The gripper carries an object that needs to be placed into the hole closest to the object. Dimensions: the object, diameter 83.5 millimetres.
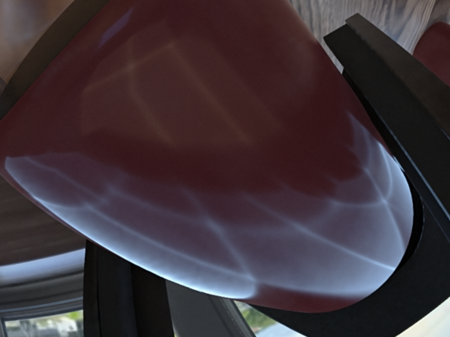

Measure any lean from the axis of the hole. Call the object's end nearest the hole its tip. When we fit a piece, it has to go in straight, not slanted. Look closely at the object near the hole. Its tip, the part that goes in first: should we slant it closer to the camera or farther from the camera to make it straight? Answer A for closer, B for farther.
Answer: B
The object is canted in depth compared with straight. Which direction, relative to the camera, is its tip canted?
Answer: Toward the camera
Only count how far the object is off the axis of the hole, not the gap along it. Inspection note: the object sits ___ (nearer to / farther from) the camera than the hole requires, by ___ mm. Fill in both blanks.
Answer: Farther from, 3.7 mm
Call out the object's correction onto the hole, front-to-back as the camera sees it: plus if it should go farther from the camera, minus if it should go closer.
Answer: -3.7 mm
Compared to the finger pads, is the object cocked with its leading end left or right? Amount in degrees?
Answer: 0°
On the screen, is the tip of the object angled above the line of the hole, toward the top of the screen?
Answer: No
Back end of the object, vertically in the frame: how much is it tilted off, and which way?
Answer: 12°, up
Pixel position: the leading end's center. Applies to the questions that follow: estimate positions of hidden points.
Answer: [312, 216]
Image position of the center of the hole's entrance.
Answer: [339, 219]
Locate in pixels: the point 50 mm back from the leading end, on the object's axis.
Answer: [250, 172]
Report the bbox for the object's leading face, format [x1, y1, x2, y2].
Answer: [230, 133, 413, 312]
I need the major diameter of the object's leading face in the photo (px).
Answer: 190 px
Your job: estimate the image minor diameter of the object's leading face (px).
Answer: 170 px
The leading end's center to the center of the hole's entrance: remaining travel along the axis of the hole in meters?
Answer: Can't tell exactly when looking along the axis: about 0.0200 to 0.0370 m. A side view would help.
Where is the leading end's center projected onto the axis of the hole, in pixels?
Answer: [320, 218]
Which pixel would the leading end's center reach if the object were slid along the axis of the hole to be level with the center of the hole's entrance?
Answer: [332, 218]
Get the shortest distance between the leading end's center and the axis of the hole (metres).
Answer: 0.0037 m
